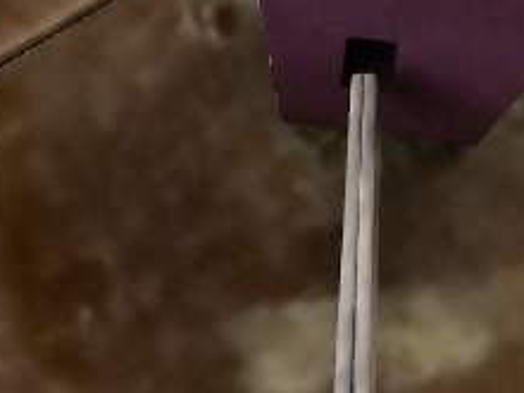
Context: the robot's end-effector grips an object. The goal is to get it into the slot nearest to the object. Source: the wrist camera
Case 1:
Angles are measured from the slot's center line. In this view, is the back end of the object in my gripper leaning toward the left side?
No
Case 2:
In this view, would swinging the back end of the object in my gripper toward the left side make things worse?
No
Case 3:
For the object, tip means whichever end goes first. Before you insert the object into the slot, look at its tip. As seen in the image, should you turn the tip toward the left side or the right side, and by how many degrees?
The right side, 4 degrees
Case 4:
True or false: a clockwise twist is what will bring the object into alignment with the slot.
True
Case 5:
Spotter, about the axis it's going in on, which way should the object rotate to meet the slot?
Clockwise
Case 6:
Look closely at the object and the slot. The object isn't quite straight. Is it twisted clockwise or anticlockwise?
anticlockwise
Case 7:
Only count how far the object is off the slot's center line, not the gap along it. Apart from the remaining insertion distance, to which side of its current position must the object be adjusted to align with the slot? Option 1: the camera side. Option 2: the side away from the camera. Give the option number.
1
